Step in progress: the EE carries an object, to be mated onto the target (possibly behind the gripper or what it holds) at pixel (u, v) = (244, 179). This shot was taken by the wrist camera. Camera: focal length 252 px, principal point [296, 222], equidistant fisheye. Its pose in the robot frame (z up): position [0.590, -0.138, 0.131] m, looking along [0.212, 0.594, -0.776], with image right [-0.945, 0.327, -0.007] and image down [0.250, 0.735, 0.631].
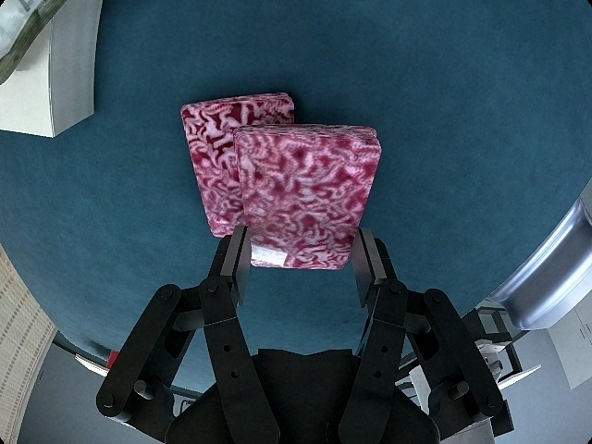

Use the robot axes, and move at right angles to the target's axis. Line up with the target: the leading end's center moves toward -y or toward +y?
-y
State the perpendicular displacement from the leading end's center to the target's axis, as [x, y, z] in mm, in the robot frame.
[29.3, -15.8, 0.0]
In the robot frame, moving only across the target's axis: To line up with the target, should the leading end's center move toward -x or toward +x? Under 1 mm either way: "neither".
+x
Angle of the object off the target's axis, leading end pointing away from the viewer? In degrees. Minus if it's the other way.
-7
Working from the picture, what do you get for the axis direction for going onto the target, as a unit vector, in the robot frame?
[0.00, 0.00, -1.00]
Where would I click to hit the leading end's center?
[303, 207]
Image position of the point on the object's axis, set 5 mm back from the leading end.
[304, 214]
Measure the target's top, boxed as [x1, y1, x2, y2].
[179, 97, 298, 237]
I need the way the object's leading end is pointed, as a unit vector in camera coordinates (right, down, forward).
[0.01, -0.72, 0.69]
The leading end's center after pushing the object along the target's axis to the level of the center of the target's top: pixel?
[303, 187]
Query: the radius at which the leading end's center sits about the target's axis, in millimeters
33
